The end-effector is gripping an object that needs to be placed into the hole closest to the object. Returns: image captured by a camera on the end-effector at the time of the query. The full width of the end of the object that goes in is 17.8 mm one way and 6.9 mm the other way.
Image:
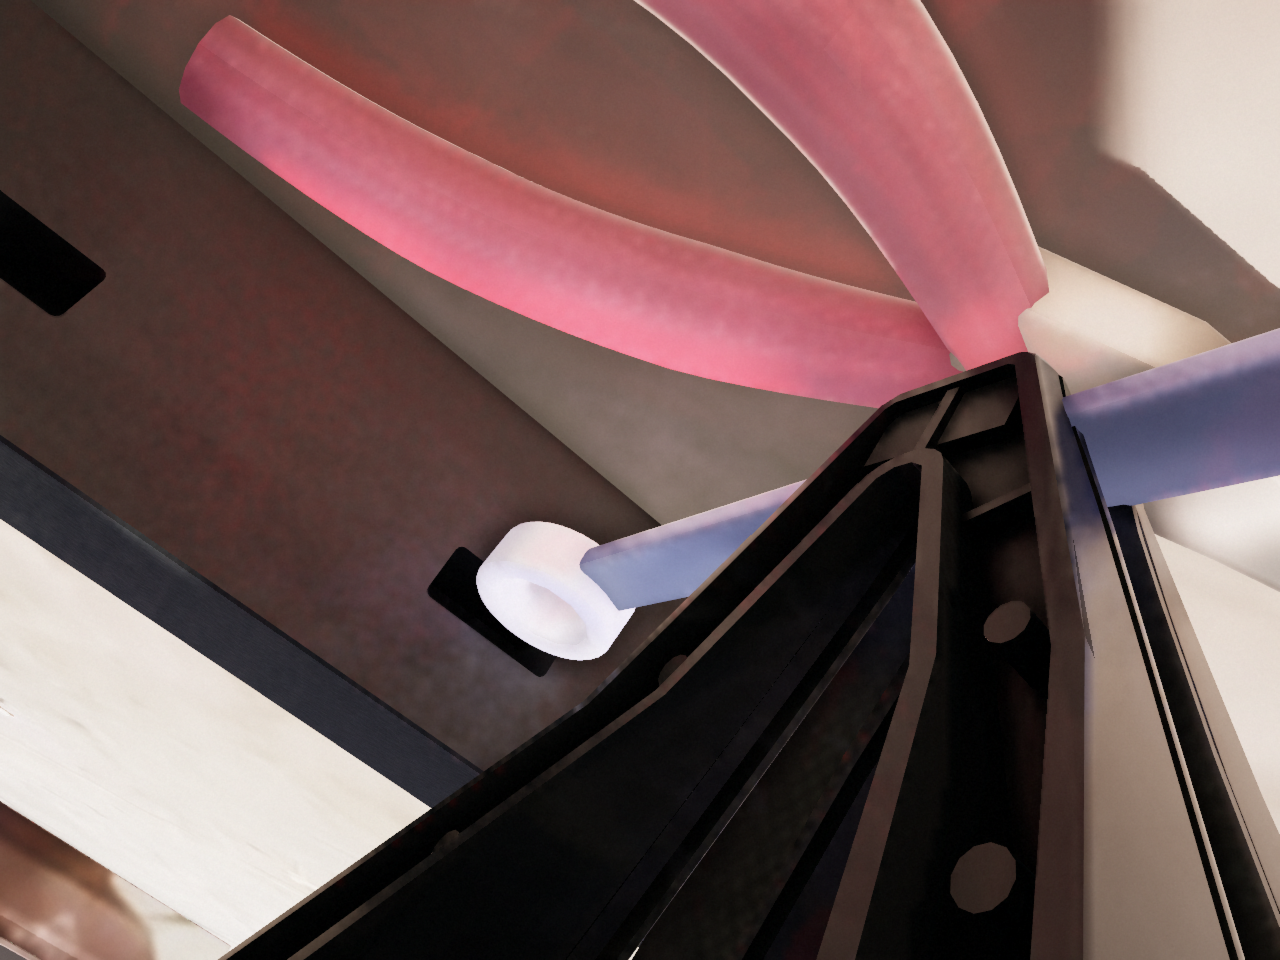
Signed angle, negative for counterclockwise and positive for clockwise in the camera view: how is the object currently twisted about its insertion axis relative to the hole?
2°

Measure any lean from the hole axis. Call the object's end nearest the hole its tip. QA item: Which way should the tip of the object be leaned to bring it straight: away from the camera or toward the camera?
The tip should be leaned 4° away from the camera.

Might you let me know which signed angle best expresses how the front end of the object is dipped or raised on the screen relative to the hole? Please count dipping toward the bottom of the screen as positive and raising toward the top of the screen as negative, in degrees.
-4°
